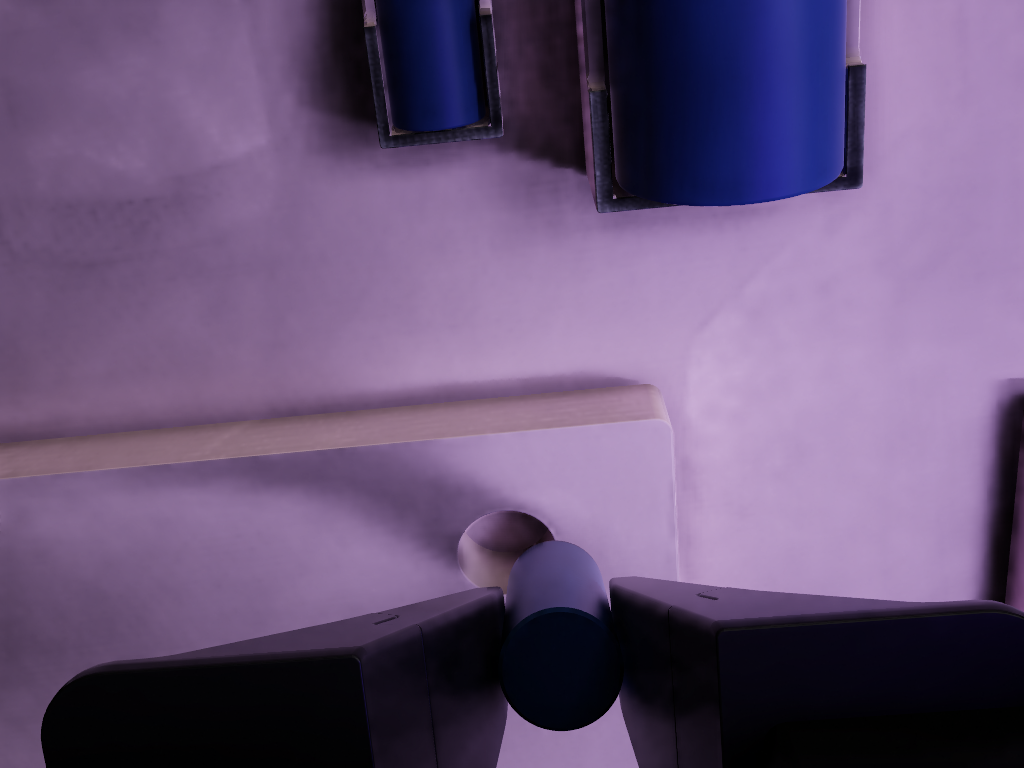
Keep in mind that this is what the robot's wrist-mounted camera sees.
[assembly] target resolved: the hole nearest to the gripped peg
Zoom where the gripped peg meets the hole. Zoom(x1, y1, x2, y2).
zoom(260, 288, 740, 768)
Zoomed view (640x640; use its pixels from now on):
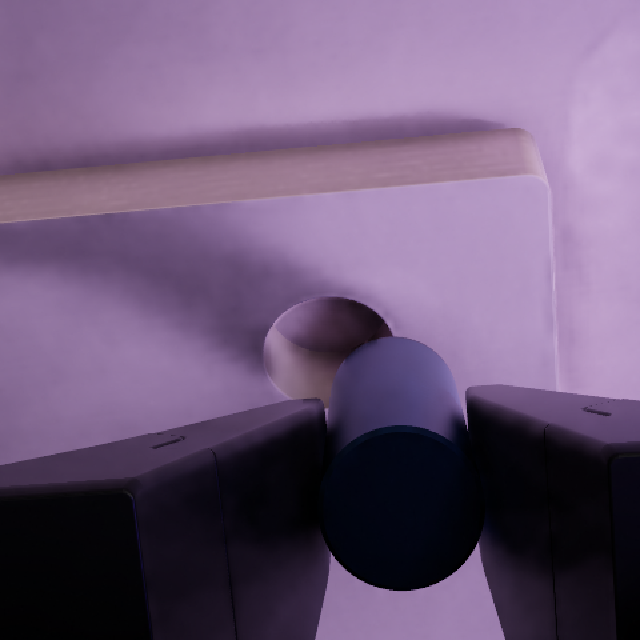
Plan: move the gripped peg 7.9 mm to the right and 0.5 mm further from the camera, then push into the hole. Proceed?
No. That move goes the wrong way. Tilt the gripped peg's rear end 23° further from the camera, pivoting on its leading end. Move the gripped peg 7.9 mm to the left and 0.5 mm further from the camera. Then slide it straight in.
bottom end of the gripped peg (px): (393, 399)
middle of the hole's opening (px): (329, 354)
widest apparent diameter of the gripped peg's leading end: 127 px
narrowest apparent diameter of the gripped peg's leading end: 125 px
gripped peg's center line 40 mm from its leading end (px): (399, 483)
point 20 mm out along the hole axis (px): (332, 446)
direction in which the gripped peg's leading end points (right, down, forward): [0.02, -0.04, 1.00]
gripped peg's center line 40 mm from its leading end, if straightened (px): (413, 624)
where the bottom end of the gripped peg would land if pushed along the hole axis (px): (389, 347)
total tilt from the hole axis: 23°
